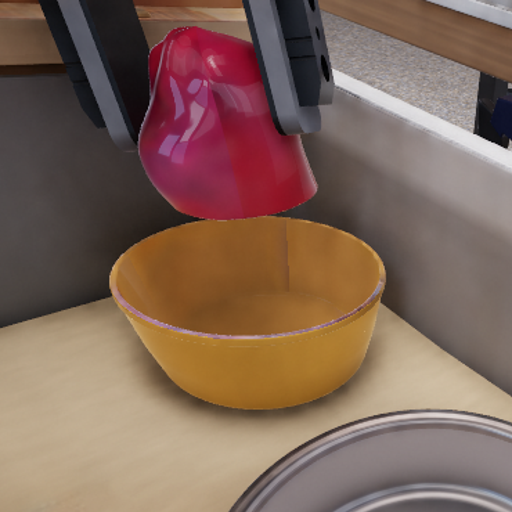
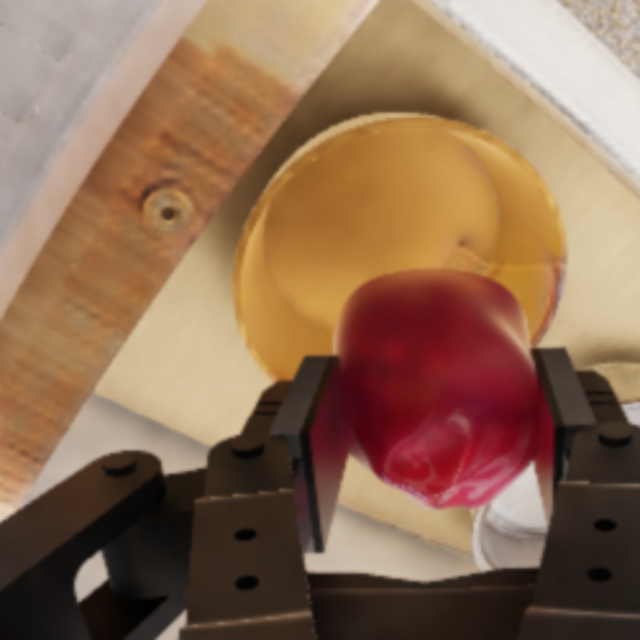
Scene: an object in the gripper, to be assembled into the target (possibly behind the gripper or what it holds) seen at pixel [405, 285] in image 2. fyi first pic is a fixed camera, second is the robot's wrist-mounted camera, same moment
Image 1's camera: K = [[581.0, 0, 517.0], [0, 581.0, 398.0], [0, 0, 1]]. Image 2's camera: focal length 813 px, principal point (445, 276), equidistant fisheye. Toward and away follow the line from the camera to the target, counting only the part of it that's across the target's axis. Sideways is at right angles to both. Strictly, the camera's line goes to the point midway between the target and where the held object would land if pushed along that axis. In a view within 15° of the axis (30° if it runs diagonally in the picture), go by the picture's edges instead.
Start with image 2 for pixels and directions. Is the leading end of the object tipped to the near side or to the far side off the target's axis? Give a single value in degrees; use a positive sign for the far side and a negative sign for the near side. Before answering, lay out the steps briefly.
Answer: If it were straight, the object would be seen about 36° from end-on
It's seen about 33° from end-on
Its tail end leans 36 - 33 = 3° to the near side, so its leading end points to the far side
Final answer: 3
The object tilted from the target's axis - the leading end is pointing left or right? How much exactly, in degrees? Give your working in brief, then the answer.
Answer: Leading end at (428, 347)
30 mm back along its center line: (450, 435)
If it were straight, that would be at (467, 434)
The difference has a component of 15.9 px left
At about 5.49 px/mm, that's 15.9 / 5.49 = 2.9 mm
Its tail end leans asin(2.9 / 30) = 6° that way, so its leading end points right
Final answer: 6° right
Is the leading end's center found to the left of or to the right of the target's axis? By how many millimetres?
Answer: 1.0 mm left
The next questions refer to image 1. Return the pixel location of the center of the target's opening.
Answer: (257, 269)
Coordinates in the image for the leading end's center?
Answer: (243, 193)
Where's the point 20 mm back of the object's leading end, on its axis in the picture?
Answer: (225, 121)
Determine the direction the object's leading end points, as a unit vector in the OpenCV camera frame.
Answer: [-0.06, 0.77, 0.64]
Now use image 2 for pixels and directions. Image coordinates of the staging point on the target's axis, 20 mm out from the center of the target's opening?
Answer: (425, 328)
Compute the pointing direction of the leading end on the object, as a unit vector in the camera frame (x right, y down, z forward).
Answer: [-0.15, -0.46, 0.88]
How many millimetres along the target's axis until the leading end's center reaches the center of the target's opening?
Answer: 26.0 mm
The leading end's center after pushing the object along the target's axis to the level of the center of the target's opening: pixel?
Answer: (403, 289)
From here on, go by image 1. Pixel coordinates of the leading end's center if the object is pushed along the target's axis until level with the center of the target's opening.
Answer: (254, 270)
